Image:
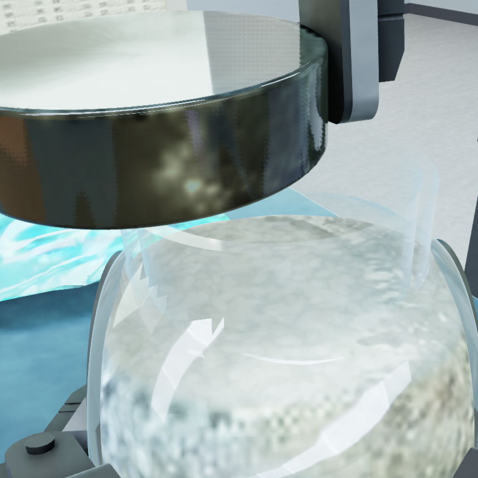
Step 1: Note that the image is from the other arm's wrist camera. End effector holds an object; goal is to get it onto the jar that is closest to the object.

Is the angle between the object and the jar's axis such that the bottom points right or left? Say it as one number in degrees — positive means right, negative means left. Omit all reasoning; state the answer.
+1

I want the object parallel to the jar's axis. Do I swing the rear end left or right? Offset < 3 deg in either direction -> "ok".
ok

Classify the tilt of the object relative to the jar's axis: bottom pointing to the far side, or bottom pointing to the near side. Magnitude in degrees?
far side, 1 deg

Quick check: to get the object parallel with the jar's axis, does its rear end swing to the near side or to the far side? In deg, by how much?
far side, 1 deg

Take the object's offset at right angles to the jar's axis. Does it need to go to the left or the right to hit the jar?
right

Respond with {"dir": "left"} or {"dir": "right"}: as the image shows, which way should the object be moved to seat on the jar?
{"dir": "right"}

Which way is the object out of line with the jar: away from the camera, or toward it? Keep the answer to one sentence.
It is out of line away from the camera.
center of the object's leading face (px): [153, 143]
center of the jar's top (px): [275, 169]
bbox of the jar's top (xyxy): [112, 116, 436, 253]
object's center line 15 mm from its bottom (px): [140, 61]
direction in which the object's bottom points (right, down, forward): [0.03, 0.83, 0.56]
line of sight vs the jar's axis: 66 deg
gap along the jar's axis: 4.8 mm
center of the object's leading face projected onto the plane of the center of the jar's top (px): [157, 166]
